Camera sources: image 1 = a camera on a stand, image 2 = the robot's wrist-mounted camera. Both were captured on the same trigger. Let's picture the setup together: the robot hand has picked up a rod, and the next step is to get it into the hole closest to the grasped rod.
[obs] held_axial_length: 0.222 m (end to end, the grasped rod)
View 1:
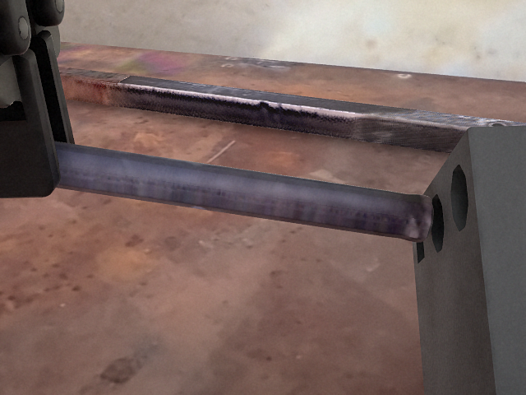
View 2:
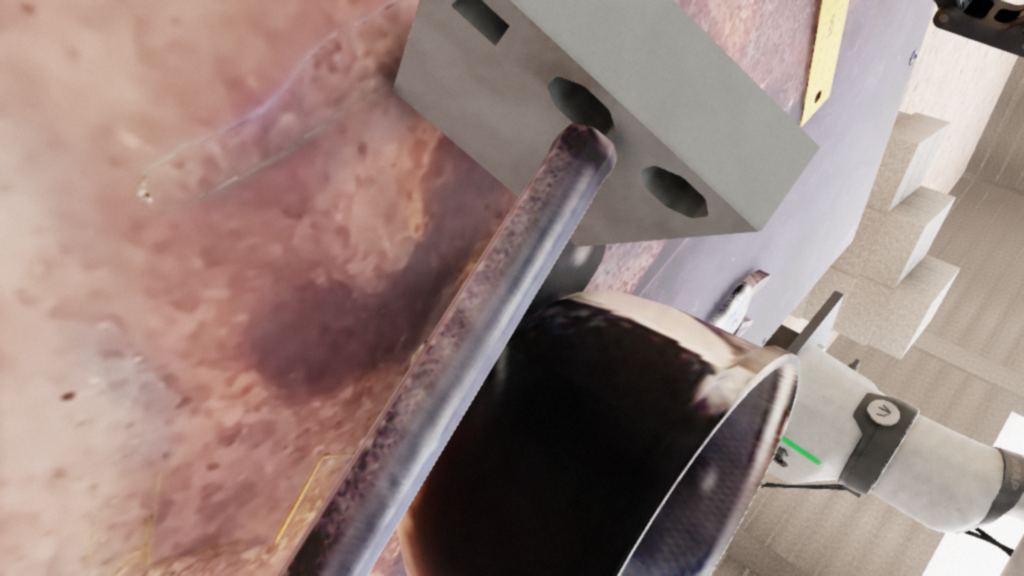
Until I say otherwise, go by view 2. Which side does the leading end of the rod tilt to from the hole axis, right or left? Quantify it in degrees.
5° left
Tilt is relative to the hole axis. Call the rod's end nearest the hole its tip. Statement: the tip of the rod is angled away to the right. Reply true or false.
false
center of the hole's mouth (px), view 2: [581, 108]
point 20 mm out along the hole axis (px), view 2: [519, 188]
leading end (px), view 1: [429, 220]
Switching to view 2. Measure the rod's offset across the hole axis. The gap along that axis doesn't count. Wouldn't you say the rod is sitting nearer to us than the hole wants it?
No
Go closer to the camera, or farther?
Closer.
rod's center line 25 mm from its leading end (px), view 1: [338, 206]
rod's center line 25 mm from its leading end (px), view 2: [528, 243]
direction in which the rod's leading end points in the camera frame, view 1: [0.99, 0.15, 0.00]
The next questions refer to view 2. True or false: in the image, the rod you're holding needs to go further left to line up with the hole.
True
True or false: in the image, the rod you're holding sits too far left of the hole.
False
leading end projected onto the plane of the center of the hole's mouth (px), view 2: [601, 128]
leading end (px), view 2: [591, 140]
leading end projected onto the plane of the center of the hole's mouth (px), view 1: [441, 219]
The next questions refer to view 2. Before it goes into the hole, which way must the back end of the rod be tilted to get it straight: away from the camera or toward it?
The back end must be tilted 9° away from the camera.
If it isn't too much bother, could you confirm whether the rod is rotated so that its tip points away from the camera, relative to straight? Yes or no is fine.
Yes
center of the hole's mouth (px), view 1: [437, 223]
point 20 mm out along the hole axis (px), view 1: [365, 225]
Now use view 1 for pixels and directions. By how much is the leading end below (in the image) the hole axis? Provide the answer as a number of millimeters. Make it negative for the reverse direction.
-1.0
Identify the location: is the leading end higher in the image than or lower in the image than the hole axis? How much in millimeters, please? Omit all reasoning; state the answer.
1.0 mm higher
